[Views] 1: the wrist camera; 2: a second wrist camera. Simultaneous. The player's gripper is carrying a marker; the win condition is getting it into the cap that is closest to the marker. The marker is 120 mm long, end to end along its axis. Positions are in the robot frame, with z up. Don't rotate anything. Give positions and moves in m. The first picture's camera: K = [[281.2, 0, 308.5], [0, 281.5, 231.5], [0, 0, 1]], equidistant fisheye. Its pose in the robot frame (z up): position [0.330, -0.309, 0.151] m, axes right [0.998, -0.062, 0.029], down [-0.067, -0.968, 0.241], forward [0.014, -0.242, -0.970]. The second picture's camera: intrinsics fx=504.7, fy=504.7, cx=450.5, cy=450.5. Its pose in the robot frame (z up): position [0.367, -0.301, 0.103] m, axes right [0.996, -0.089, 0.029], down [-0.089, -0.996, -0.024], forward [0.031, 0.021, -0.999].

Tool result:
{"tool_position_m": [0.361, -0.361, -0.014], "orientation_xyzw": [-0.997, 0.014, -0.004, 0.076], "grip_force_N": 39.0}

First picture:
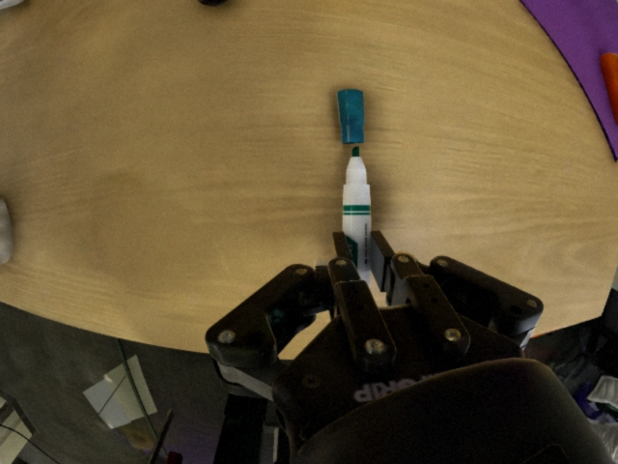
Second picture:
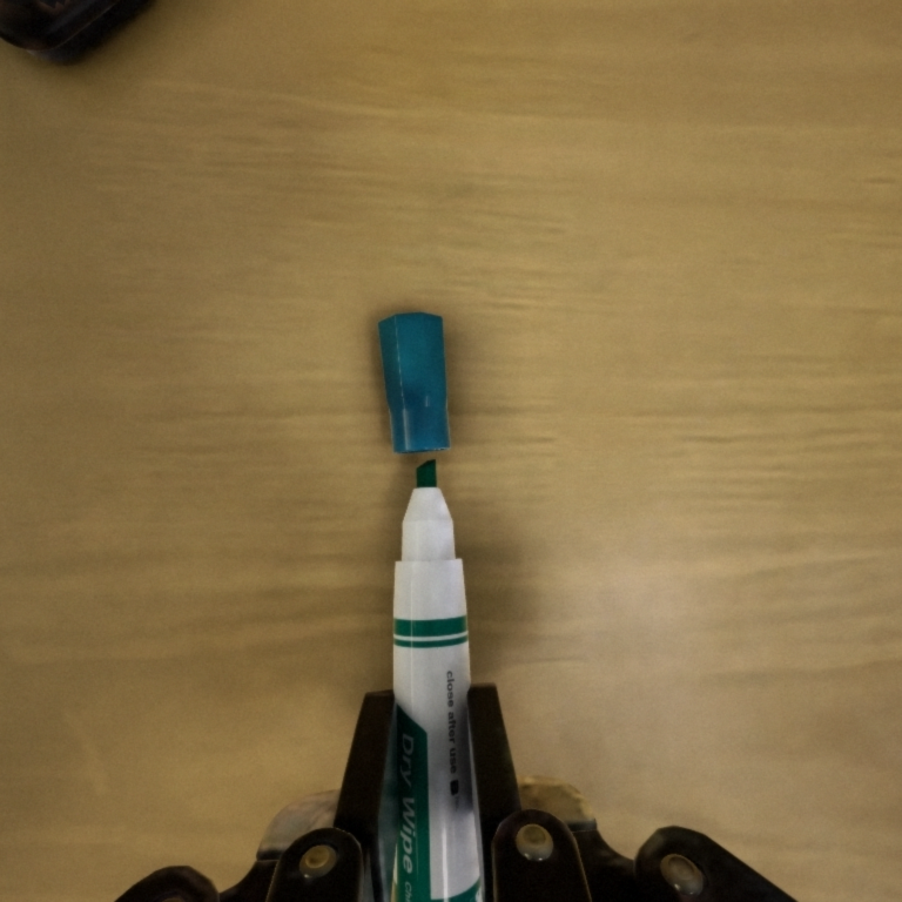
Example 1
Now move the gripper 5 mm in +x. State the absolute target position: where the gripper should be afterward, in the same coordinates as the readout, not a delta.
[0.366, -0.361, -0.014]
